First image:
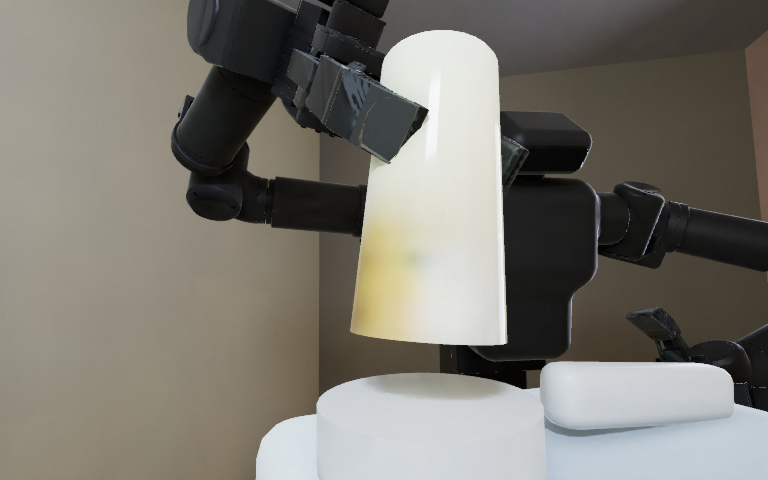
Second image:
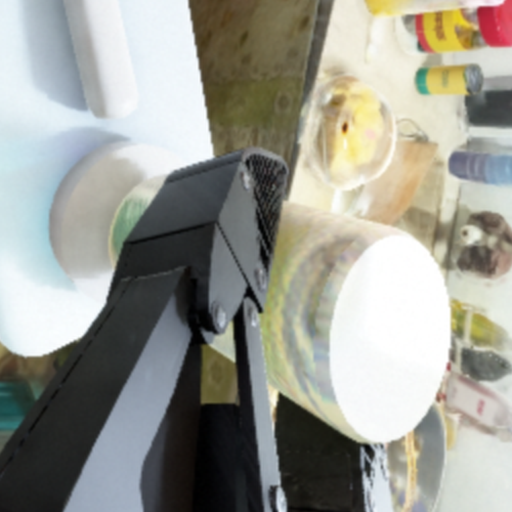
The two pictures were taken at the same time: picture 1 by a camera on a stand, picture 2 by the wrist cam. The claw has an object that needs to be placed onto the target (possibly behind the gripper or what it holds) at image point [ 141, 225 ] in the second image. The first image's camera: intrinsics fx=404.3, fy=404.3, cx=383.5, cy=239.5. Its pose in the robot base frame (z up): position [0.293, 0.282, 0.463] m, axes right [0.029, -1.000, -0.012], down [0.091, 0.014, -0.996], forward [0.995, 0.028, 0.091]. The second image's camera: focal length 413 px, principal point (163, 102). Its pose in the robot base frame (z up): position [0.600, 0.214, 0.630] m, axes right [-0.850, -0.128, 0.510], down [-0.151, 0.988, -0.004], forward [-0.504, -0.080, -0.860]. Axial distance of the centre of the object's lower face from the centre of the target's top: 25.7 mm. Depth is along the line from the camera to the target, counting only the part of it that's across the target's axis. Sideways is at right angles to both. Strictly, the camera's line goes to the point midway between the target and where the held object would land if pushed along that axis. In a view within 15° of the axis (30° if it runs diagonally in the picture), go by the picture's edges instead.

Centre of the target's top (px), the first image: (427, 394)
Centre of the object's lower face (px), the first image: (427, 335)
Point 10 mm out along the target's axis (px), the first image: (426, 370)
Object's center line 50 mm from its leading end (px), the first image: (432, 224)
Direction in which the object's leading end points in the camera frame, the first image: [-0.06, 0.99, -0.15]
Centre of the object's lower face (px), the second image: (167, 236)
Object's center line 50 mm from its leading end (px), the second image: (222, 260)
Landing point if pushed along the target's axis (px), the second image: (145, 225)
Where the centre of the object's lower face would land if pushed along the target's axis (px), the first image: (428, 395)
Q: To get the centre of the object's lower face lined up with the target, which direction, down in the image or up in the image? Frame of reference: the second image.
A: Down
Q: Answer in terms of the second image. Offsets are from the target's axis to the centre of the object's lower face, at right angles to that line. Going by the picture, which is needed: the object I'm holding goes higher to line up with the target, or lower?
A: lower
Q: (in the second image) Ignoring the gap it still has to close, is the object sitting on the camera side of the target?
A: No
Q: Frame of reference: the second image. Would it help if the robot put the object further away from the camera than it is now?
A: No
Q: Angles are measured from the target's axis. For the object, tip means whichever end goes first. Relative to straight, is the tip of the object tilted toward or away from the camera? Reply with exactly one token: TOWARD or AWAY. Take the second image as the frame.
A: AWAY
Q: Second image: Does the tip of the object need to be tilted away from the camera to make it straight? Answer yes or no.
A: no
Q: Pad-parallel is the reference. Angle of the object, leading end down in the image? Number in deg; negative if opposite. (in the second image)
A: 0
